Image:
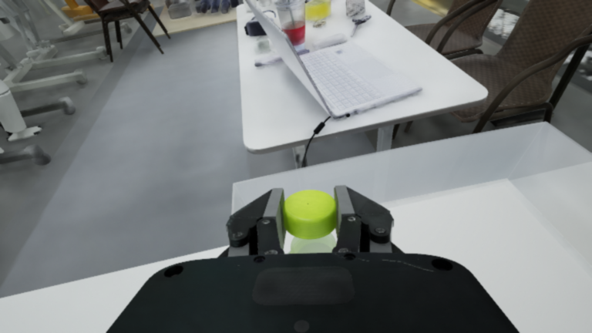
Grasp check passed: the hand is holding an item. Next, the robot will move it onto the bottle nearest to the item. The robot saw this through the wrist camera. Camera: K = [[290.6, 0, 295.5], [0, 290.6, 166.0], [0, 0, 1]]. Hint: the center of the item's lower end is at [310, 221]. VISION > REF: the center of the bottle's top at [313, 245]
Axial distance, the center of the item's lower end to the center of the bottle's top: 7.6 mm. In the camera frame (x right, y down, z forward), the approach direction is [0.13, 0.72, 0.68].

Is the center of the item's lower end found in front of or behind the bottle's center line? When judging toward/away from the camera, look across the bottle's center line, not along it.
Behind

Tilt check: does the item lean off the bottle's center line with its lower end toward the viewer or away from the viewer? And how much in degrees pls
Toward, 15.0°

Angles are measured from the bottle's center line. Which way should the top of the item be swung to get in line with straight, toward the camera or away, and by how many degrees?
Toward the camera, 15.0°

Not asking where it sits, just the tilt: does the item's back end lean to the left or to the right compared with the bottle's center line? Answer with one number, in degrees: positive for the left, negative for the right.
-4.7

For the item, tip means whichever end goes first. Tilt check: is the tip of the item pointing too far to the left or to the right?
left

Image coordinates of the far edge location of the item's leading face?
[307, 205]

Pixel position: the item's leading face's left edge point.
[283, 223]

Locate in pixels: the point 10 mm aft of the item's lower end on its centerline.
[309, 206]

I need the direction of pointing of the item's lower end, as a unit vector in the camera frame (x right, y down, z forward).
[0.07, 0.88, 0.47]

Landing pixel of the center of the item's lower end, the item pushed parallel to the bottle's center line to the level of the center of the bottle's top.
[311, 228]
